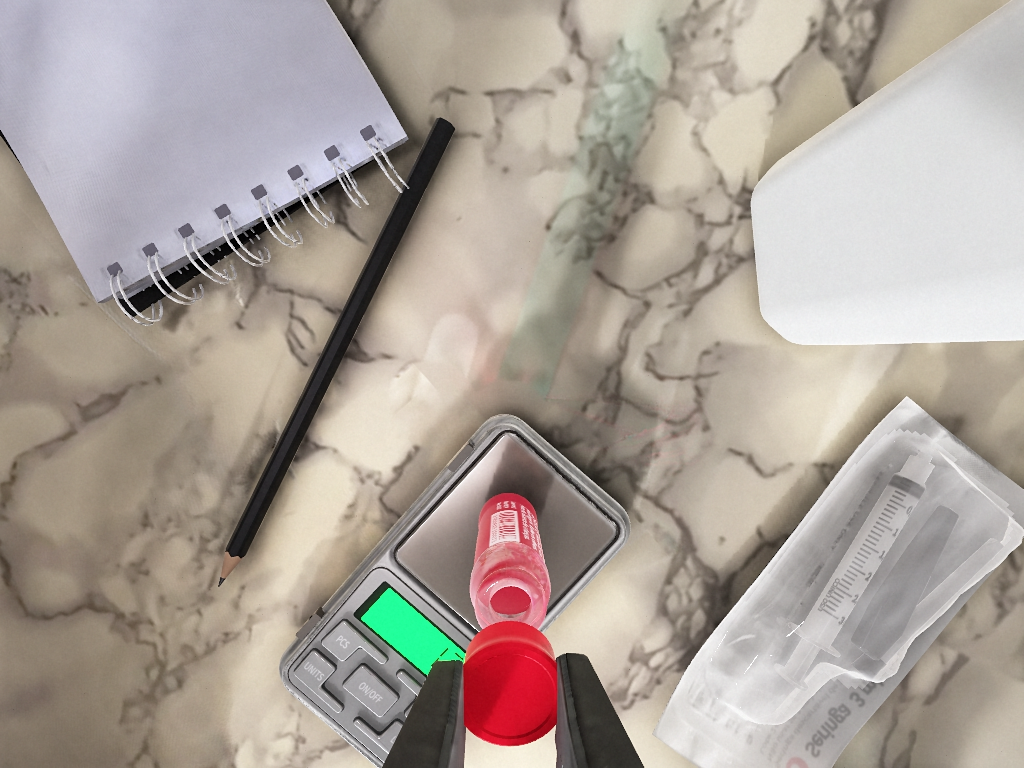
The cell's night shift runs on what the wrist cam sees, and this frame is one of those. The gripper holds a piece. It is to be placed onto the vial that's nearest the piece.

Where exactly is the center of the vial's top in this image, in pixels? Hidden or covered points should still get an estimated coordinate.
[510, 608]
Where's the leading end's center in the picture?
[509, 662]
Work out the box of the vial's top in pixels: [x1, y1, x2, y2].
[474, 573, 547, 643]
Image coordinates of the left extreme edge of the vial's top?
[474, 609]
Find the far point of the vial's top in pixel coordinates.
[511, 643]
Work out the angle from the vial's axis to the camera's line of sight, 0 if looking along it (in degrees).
26°
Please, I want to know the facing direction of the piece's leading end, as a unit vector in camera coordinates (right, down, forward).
[-0.01, -0.12, 0.99]
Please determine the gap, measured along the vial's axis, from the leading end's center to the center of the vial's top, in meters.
0.021 m
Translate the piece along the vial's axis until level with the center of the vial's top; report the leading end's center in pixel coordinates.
[508, 607]
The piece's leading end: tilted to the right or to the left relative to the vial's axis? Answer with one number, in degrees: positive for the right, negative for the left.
0
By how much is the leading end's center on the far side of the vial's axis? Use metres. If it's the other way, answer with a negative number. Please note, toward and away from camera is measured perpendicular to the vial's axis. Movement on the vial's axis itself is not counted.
0.000
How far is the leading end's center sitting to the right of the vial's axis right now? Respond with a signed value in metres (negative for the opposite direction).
-0.001
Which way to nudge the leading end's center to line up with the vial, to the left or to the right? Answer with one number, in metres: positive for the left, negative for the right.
-0.001
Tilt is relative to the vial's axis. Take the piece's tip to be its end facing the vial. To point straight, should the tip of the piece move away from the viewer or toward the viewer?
away
